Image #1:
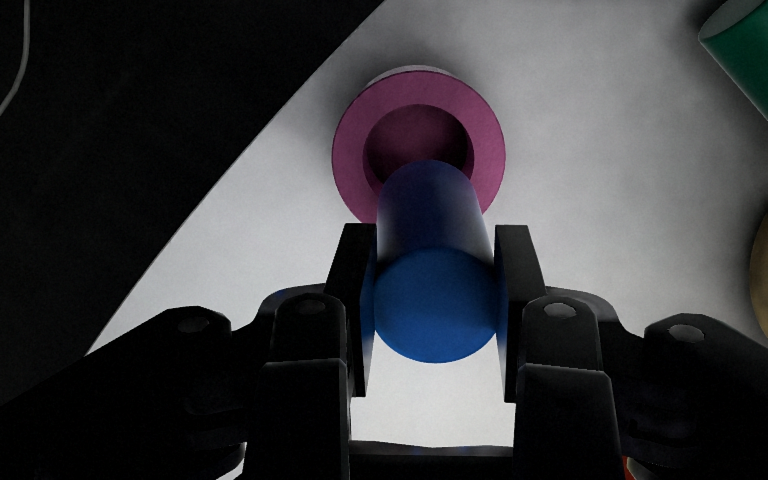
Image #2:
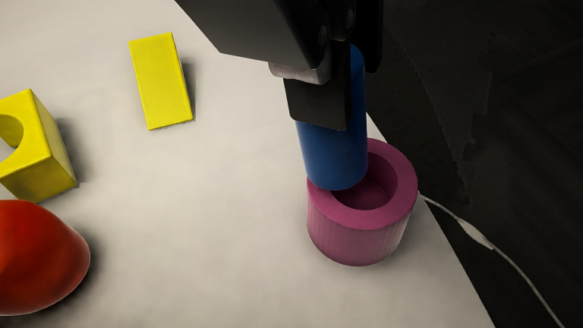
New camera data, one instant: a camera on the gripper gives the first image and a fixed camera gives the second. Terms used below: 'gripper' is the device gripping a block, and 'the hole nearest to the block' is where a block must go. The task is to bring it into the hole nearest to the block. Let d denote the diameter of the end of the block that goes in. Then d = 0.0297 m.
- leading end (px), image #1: (427, 205)
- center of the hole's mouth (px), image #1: (418, 159)
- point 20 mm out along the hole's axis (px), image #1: (419, 172)
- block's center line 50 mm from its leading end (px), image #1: (432, 285)
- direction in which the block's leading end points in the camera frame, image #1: [0.03, -0.41, 0.91]
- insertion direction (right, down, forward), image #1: [0.03, -0.28, 0.96]
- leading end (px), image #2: (336, 165)
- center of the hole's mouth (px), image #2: (362, 179)
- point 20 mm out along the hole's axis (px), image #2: (366, 154)
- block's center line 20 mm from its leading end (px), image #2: (333, 137)
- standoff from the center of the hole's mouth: 7.3 mm
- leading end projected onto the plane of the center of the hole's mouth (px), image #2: (335, 174)
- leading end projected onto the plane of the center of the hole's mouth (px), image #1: (426, 200)
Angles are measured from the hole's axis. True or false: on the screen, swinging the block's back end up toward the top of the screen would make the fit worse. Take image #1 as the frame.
False
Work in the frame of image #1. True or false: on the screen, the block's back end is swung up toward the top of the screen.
False
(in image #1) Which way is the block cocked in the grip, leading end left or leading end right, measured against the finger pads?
left
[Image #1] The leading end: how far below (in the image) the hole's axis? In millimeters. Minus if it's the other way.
12.4
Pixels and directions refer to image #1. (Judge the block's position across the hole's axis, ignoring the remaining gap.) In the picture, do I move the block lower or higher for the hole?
Move it higher in the picture.
